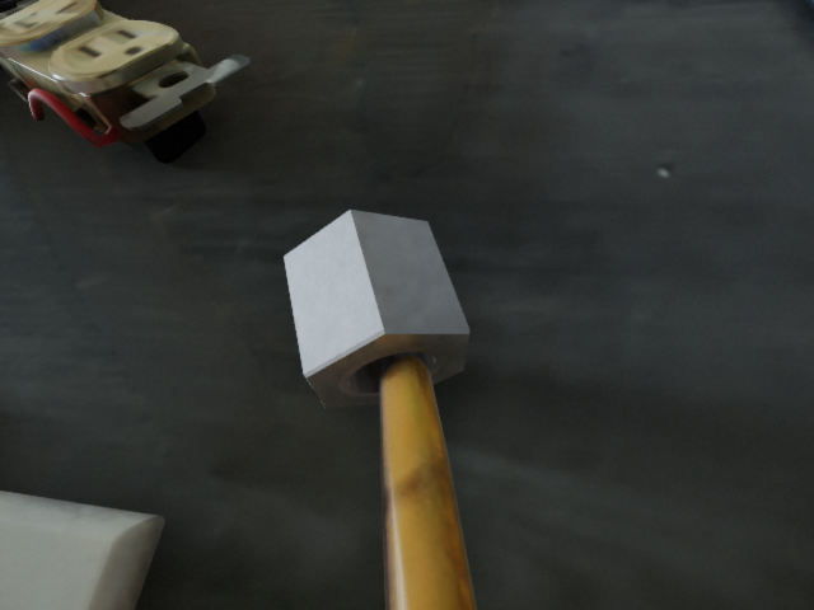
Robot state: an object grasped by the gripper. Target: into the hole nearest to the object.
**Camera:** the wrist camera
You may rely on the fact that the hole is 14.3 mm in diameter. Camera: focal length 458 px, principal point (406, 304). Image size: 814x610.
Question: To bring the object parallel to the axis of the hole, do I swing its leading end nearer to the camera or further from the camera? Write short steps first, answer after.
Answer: If it were straight, the object would be seen about 68° from end-on
It's seen about 50° from end-on
Its tail end leans 68 - 50 = 18° nearer to the camera, so its leading end points further from the camera
=> nearer

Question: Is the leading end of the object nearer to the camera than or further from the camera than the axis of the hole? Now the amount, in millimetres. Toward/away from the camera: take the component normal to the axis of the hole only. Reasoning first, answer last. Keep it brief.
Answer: Leading end at (404, 369), hole at (392, 373)
Gap along the axis ≈ 1.3 mm
Pushed straight in, it lands at (402, 361)
Its miss has a component of 9.1 px nearer to the camera
Scale that way ≈ 2.47 px/mm
Offset = 9.1 / 2.47 = 3.7 mm
=> nearer, 3.7 mm

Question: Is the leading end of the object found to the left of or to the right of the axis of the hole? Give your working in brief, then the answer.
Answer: Leading end at (404, 369), hole at (392, 373)
Gap along the axis ≈ 1.3 mm
Pushed straight in, it lands at (402, 361)
Its miss has a component of 12.3 px to the right
Scale that way ≈ 6.42 px/mm
Offset = 12.3 / 6.42 = 1.9 mm
=> right

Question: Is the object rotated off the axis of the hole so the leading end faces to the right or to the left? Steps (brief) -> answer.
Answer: Leading end at (404, 369)
20 mm back along its center line: (418, 498)
If it were straight, that would be at (444, 507)
The difference has a component of 22.1 px to the left
At about 8.08 px/mm, that's 22.1 / 8.08 = 2.7 mm
Its tail end leans asin(2.7 / 20) = 8° that way, so its leading end points to the right
=> right
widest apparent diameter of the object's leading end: 48 px
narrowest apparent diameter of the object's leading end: 31 px
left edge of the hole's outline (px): (348, 386)
